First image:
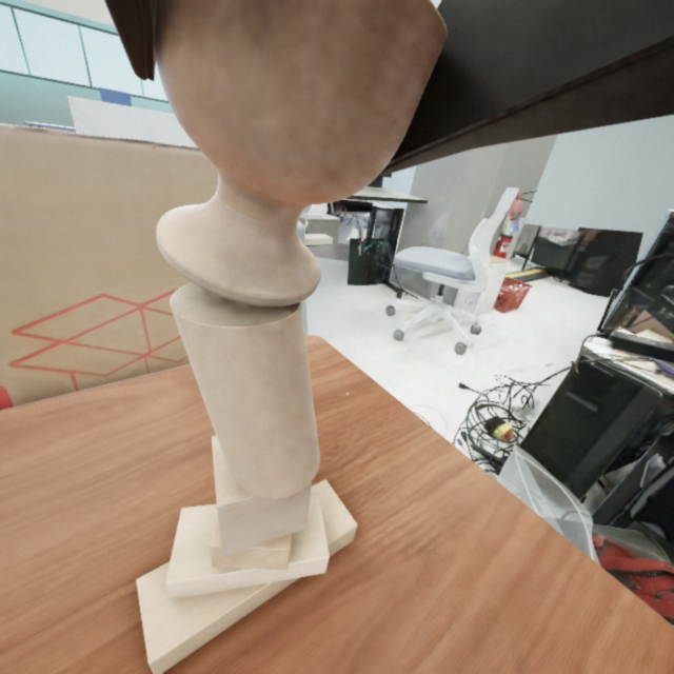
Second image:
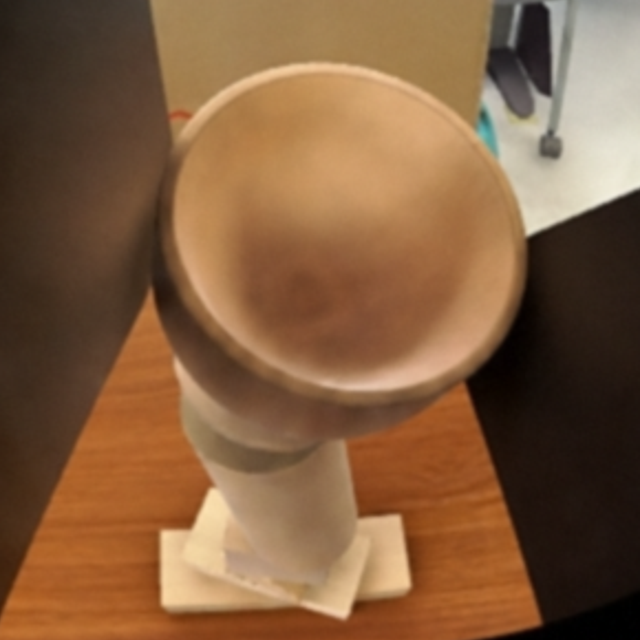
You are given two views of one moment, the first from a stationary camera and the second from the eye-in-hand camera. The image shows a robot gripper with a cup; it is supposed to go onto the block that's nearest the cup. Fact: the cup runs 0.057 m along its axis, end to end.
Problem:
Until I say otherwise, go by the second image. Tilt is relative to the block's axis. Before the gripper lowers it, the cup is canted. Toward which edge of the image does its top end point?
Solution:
Right
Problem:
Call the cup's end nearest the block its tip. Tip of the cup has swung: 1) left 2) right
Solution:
1
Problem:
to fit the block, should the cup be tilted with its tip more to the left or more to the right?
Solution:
right
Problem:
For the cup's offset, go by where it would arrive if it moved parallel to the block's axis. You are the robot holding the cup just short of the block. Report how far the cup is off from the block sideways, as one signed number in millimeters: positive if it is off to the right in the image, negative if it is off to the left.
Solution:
+4 mm
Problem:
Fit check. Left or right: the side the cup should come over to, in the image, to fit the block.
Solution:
Left
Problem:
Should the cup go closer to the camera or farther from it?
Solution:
Closer
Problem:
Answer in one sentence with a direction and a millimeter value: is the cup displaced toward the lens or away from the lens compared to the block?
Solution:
It is displaced 8 mm away from the lens.
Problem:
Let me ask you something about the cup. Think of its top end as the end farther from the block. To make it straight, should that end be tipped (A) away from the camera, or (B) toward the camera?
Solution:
A
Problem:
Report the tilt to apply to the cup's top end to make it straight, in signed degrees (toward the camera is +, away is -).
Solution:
-17°
